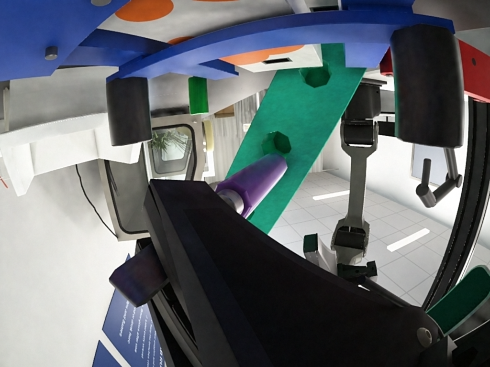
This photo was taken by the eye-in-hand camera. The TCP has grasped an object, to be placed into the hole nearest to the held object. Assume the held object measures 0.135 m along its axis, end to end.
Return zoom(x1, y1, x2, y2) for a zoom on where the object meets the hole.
zoom(230, 120, 330, 220)
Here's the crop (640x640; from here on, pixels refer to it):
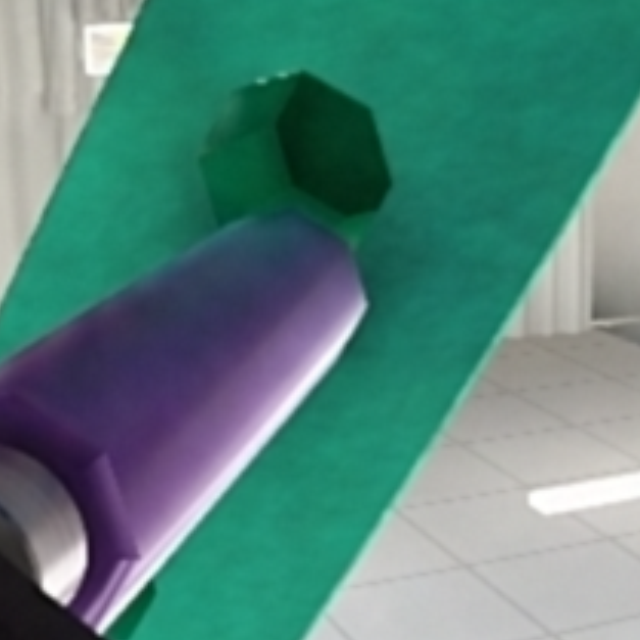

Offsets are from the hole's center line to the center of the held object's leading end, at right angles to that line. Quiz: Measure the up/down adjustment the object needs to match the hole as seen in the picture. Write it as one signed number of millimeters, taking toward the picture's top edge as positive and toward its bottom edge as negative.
+13 mm

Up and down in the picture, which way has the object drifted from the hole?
Down

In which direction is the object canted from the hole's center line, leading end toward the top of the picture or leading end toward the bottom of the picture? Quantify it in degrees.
0 degrees

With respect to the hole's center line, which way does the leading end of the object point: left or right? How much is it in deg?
0 degrees

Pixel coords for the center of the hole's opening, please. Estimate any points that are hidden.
(293, 169)

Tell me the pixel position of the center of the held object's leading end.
(286, 288)

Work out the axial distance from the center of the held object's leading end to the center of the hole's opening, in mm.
3 mm

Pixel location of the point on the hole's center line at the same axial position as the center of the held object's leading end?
(287, 173)

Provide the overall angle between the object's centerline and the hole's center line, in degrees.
0 degrees
